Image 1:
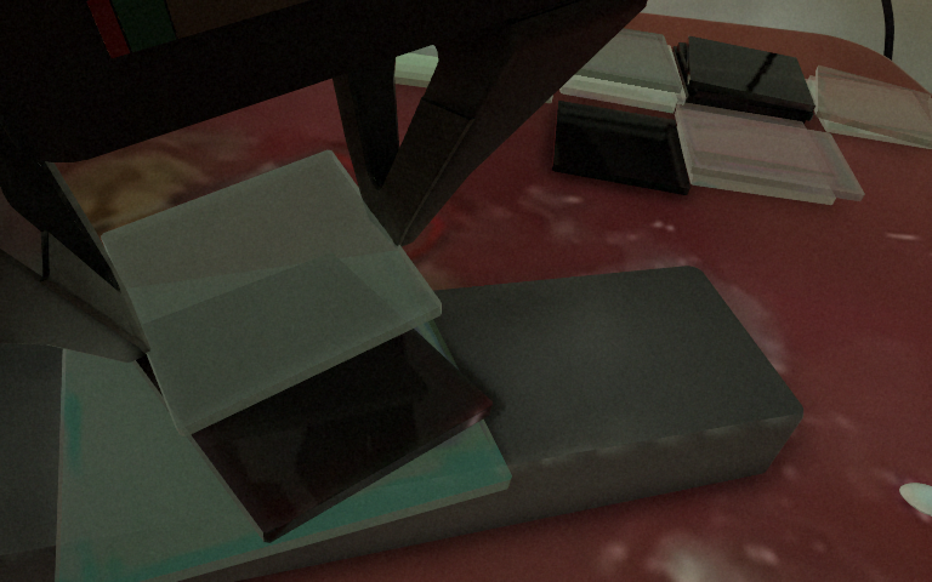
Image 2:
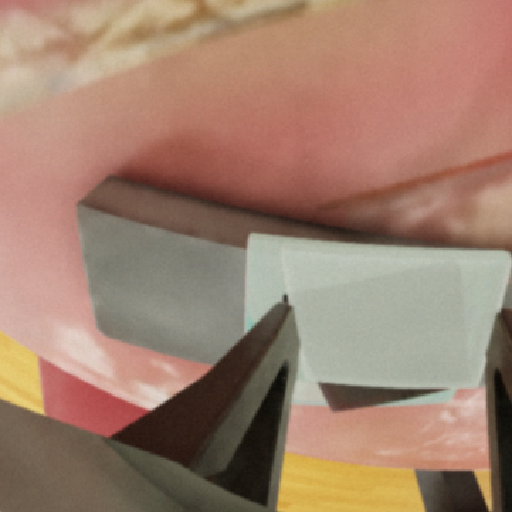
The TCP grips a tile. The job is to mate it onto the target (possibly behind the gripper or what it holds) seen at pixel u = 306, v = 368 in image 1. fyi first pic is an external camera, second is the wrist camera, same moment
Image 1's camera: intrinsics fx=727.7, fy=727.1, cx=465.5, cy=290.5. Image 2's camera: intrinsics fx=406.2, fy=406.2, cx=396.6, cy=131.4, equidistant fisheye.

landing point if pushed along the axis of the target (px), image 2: (388, 306)
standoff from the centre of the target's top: 0.008 m
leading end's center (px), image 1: (268, 277)
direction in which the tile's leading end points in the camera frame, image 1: [-0.01, 0.61, 0.79]

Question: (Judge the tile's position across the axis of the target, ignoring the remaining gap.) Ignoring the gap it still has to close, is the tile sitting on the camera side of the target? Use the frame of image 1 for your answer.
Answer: No

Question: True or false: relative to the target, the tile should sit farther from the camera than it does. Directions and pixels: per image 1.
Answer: False

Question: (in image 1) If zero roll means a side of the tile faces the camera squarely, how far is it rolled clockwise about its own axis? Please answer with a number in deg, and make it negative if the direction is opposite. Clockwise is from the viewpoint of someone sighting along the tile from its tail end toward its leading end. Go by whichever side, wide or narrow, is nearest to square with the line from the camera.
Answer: -8
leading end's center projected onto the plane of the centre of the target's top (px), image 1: (269, 307)
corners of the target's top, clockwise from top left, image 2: (280, 301), (461, 262), (470, 383), (331, 415)

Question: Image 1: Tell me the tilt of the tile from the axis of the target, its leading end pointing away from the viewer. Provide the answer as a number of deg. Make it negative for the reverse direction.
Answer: 10

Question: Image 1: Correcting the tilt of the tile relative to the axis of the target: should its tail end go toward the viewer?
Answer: no
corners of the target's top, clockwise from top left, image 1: (116, 334), (332, 250), (495, 403), (267, 546)
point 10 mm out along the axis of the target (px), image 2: (394, 376)
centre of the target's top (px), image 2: (388, 352)
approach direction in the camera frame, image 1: [-0.14, 0.75, 0.65]

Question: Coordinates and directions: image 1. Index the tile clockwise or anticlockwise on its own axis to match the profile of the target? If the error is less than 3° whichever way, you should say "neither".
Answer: anticlockwise

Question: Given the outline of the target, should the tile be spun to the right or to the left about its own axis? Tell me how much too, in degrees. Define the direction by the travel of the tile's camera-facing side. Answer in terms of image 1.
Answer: right, 10°

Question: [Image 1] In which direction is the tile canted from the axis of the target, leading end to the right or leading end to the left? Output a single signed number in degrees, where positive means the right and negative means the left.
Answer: 10

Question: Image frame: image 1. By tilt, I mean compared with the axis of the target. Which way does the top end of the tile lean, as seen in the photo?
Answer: Left
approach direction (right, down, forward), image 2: [-0.18, -0.27, 0.95]
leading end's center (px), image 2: (393, 326)
